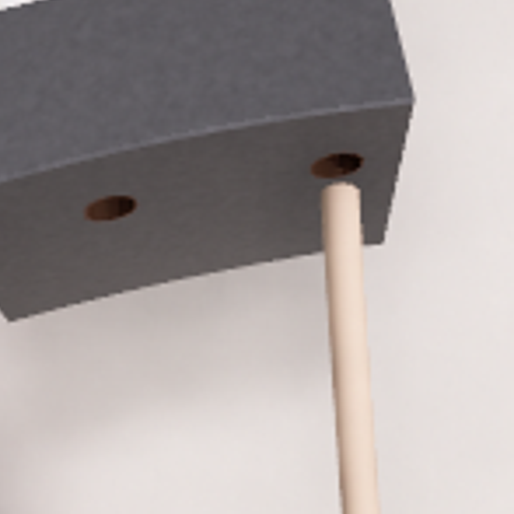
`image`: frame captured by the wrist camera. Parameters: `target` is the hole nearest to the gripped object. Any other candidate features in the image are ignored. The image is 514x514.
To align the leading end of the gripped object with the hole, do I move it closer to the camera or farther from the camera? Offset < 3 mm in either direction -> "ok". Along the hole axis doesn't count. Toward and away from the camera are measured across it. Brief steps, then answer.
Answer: Leading end at (339, 188), hole at (337, 165)
Gap along the axis ≈ 3.1 mm
Pushed straight in, it lands at (334, 165)
Its miss has a component of 0.5 px closer to the camera
Scale that way ≈ 3.9 px/mm
Offset = 0.5 / 3.9 = 0.1 mm
=> ok
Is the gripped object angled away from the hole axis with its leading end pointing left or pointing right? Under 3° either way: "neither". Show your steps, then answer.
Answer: Leading end at (339, 188)
30 mm back along its center line: (355, 442)
If it were straight, that would be at (390, 433)
The difference has a component of 36.1 px left
At about 9.46 px/mm, that's 36.1 / 9.46 = 3.8 mm
Its back end leans asin(3.8 / 30) = 7° that way, so its leading end points right
=> right
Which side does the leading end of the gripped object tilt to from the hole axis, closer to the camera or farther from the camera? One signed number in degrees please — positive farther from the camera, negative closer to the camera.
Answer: -5
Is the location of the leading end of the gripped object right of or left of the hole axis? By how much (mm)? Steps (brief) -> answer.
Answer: Leading end at (339, 188), hole at (337, 165)
Gap along the axis ≈ 3.1 mm
Pushed straight in, it lands at (334, 165)
Its miss has a component of 2.9 px left
Scale that way ≈ 9.16 px/mm
Offset = 2.9 / 9.16 = 0.3 mm
=> left, 0.3 mm
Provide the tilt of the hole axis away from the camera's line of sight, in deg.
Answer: 62°
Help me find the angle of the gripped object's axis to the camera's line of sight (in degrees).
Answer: 69°
